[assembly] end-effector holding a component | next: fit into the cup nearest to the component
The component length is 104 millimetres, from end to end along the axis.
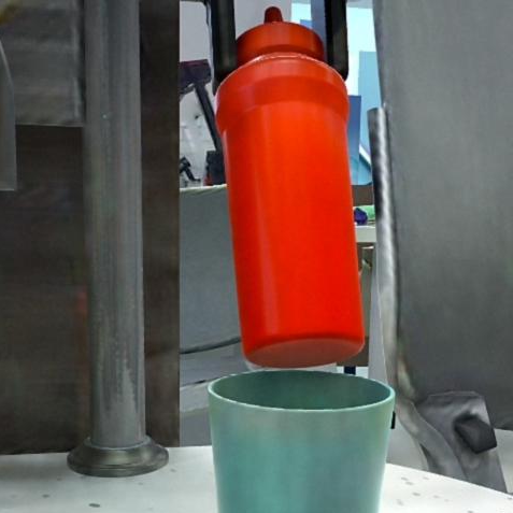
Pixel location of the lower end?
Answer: (304, 354)
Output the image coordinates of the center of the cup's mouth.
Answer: (301, 387)
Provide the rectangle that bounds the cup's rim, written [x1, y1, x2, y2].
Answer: [213, 370, 390, 409]
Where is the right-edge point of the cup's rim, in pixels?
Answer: (390, 390)
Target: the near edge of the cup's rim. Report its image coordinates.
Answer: (300, 409)
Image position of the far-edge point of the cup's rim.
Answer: (301, 370)
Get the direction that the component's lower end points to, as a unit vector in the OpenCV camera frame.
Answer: [0.08, 0.96, -0.28]
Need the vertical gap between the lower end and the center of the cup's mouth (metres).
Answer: 0.0091 m
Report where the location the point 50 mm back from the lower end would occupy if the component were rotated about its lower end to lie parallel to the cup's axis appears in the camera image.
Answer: (309, 152)
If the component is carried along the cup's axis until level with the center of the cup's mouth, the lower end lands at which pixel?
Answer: (303, 389)
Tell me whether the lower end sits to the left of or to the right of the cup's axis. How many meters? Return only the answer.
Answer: right, 0.0006 m
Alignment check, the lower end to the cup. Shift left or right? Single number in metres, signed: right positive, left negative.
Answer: -0.0006
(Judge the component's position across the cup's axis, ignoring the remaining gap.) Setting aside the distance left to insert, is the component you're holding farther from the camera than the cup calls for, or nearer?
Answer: Nearer
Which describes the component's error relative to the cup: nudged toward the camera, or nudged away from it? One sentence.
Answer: It's nudged toward the camera.
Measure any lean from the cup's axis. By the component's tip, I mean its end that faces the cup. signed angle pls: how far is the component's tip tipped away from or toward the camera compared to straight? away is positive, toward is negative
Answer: -25°
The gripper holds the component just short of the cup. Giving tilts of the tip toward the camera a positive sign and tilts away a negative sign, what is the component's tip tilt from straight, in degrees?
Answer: +25°
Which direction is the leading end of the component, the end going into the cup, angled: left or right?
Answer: right
